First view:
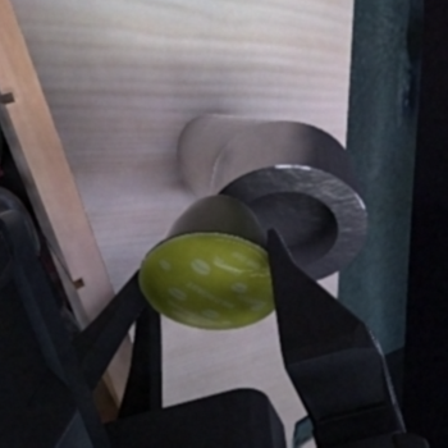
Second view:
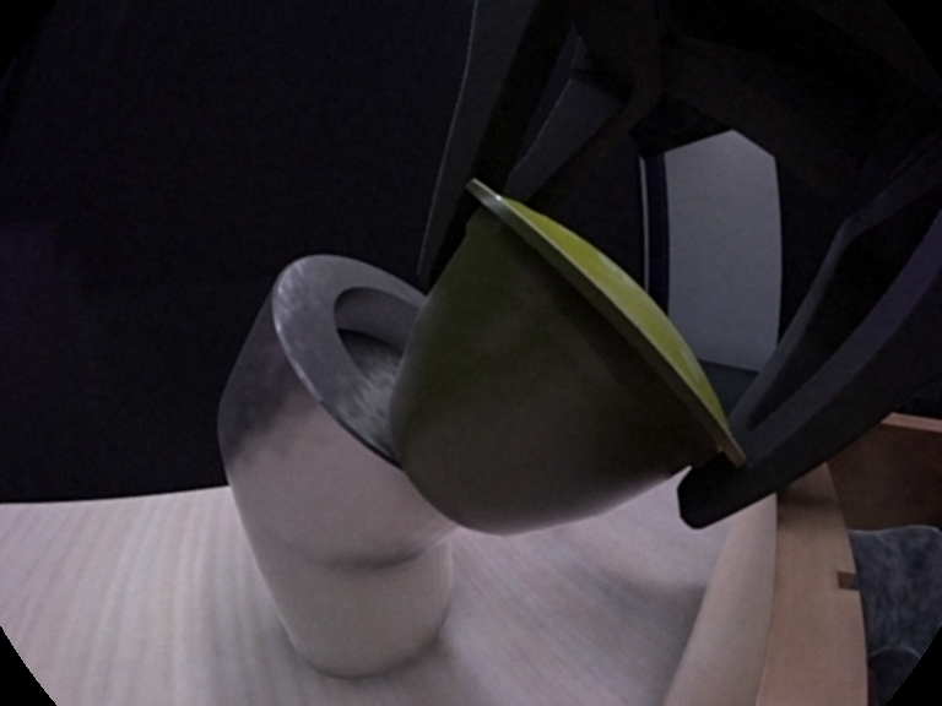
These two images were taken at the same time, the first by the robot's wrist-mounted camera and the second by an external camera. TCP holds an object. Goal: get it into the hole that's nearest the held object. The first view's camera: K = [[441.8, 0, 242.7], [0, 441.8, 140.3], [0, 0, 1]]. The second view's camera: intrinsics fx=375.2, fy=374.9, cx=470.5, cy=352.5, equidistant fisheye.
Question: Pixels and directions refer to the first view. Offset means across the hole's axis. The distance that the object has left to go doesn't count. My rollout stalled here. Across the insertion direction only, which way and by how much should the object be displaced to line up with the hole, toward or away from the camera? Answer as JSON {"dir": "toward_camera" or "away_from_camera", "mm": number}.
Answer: {"dir": "away_from_camera", "mm": 6}
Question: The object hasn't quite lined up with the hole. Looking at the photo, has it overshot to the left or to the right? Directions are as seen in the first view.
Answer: It has overshot to the left.
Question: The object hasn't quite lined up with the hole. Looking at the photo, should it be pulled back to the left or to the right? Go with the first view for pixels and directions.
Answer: It should be pulled back to the right.
